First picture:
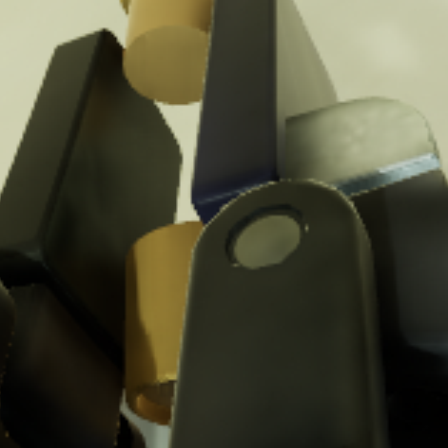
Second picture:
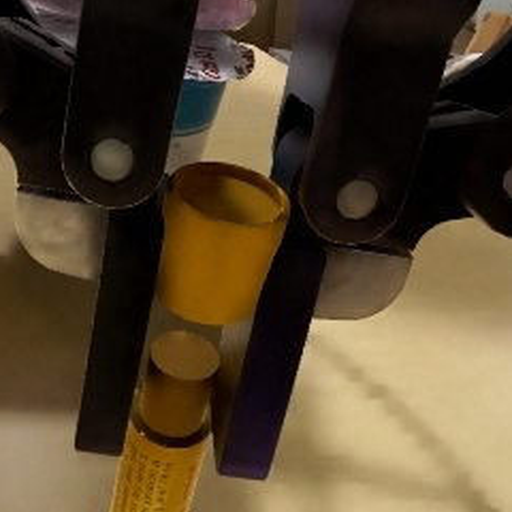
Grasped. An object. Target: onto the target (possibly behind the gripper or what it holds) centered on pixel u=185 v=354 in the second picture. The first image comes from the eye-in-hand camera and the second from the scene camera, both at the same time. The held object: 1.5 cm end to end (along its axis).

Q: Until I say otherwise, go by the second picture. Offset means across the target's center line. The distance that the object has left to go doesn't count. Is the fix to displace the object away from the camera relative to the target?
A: Yes
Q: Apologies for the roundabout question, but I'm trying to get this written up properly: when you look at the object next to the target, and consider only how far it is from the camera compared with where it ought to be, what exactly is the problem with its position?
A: It's too close to the camera
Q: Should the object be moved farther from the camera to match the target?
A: Yes
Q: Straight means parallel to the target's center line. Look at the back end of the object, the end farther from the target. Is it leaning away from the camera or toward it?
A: Toward it
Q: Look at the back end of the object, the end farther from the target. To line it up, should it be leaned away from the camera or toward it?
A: Away
